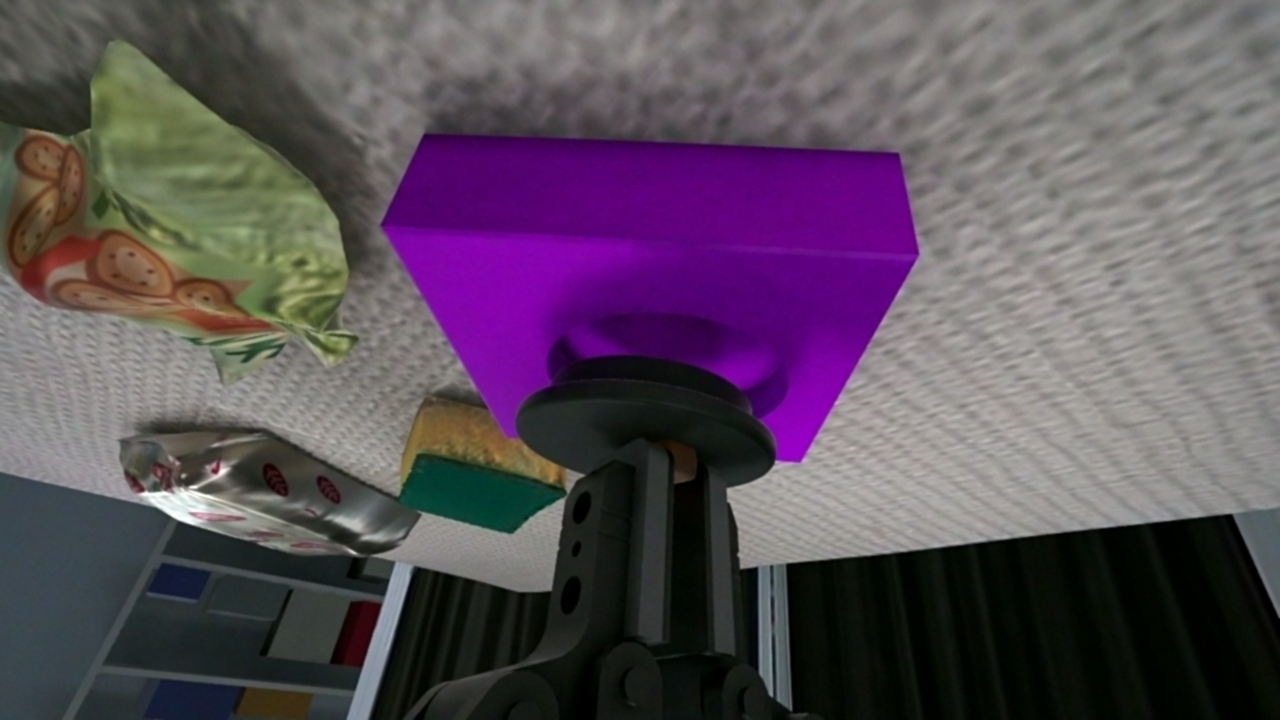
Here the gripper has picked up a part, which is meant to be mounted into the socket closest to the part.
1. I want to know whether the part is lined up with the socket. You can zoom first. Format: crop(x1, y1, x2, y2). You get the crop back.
crop(420, 50, 900, 530)
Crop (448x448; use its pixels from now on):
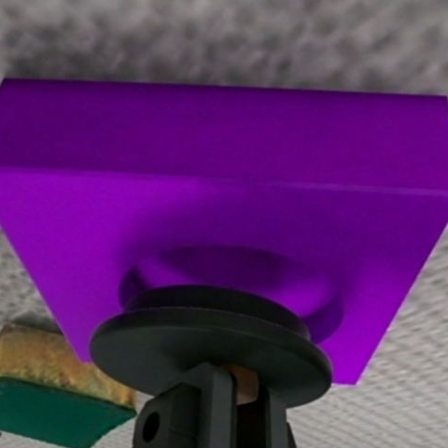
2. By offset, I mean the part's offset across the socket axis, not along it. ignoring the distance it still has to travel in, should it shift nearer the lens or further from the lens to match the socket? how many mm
further from the lens, 8 mm
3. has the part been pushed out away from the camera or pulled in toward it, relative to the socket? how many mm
pulled in toward the camera, 8 mm
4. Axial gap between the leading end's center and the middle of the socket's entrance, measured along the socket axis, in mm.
10 mm
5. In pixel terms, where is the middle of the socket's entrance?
(229, 311)
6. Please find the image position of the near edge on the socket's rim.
(237, 245)
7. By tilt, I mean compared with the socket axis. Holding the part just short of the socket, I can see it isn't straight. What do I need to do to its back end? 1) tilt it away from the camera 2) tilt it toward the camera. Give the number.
2
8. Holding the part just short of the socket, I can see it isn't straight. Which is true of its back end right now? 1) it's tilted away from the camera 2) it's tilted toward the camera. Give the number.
1
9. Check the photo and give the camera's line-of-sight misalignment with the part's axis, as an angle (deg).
66.5
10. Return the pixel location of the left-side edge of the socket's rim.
(118, 300)
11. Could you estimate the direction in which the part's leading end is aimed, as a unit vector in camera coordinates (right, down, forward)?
[0.13, -0.88, 0.46]
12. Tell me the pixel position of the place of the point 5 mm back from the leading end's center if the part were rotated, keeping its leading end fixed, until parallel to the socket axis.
(212, 347)
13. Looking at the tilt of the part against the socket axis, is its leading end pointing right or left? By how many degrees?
1.6° right
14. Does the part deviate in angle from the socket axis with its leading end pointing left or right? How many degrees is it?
1.6° right
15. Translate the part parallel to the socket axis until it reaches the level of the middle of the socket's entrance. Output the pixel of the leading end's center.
(218, 295)
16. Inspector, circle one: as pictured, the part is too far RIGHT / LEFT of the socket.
Left
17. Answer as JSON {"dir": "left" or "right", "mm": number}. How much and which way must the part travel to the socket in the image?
{"dir": "right", "mm": 3}
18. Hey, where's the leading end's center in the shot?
(214, 329)
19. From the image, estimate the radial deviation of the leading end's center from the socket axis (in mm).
9
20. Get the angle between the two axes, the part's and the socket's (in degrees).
3.7
